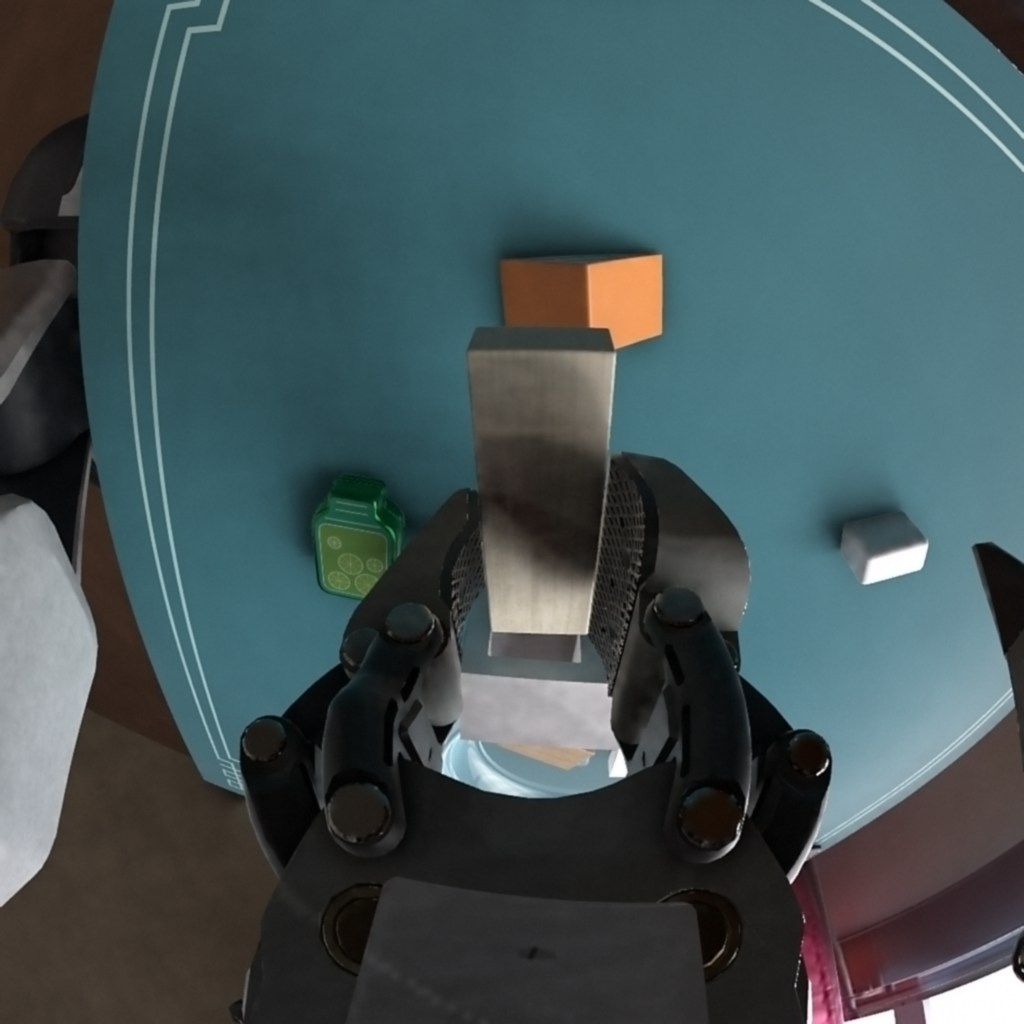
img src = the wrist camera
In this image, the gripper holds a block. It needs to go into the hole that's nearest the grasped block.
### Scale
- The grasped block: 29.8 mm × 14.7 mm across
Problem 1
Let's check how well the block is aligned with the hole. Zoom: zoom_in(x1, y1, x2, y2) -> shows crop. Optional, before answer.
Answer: zoom_in(370, 230, 920, 780)
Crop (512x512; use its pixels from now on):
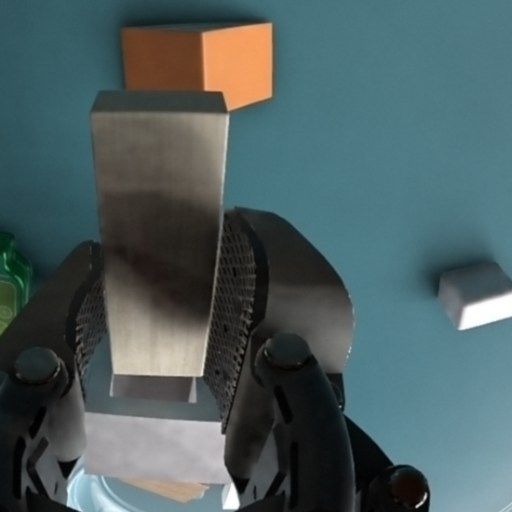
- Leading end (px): (158, 359)
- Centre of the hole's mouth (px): (153, 383)
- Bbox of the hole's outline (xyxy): [109, 364, 196, 402]
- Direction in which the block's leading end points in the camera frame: [0.03, 0.76, 0.64]
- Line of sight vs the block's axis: 38 degrees

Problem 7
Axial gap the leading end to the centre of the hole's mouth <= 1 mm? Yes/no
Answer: No
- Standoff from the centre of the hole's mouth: 15 mm
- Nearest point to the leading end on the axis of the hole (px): (157, 355)
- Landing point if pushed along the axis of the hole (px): (154, 386)

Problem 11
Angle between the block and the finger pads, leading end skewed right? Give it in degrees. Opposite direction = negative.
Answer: 0

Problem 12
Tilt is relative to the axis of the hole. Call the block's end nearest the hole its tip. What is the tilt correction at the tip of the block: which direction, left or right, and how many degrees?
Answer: Left, 4°

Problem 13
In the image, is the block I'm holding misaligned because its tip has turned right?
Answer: Yes

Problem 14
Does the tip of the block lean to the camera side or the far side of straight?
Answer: It leans to the far side, by 6°.

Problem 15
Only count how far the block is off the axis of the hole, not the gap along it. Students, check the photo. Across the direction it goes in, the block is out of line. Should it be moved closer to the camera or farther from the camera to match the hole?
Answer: Farther

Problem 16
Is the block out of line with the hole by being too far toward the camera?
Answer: Yes
